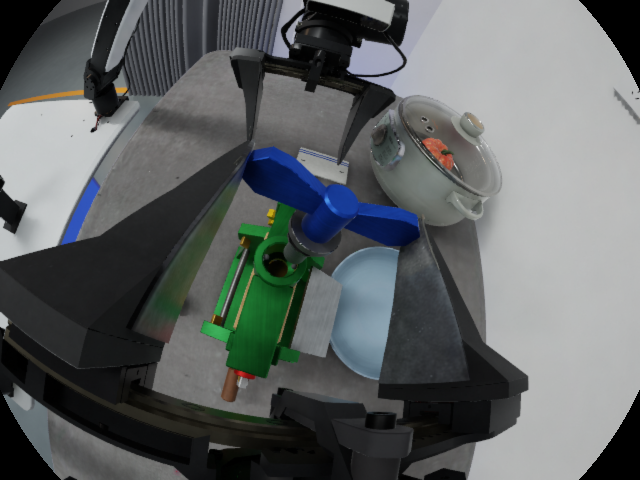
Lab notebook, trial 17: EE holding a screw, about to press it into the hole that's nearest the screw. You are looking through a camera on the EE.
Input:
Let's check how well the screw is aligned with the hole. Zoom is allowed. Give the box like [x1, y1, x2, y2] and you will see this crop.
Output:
[260, 190, 370, 300]
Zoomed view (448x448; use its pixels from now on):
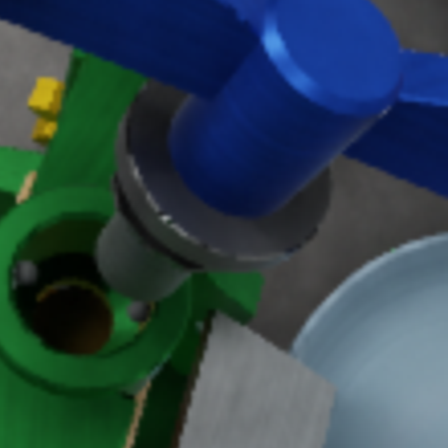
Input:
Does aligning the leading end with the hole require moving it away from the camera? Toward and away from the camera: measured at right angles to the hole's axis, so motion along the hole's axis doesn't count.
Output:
no
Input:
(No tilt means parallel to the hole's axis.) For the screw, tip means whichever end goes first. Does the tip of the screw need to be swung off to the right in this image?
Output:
Yes.
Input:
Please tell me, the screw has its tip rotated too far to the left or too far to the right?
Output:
Too far to the left.
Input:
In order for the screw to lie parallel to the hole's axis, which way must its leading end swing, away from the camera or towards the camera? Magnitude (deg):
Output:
away, 8°
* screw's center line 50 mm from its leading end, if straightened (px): (232, 70)
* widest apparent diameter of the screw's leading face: 92 px
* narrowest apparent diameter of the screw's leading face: 79 px
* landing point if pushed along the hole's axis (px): (126, 281)
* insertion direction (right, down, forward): [-0.26, 0.38, 0.89]
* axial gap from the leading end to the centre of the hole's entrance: 8 mm
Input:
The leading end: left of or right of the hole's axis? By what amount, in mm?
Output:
right, 5 mm
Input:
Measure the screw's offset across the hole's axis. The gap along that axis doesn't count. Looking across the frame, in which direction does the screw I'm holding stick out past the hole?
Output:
To the right.
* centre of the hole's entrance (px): (85, 283)
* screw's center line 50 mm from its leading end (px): (327, 51)
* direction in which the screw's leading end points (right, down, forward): [-0.43, 0.43, 0.79]
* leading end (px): (136, 263)
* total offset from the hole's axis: 6 mm
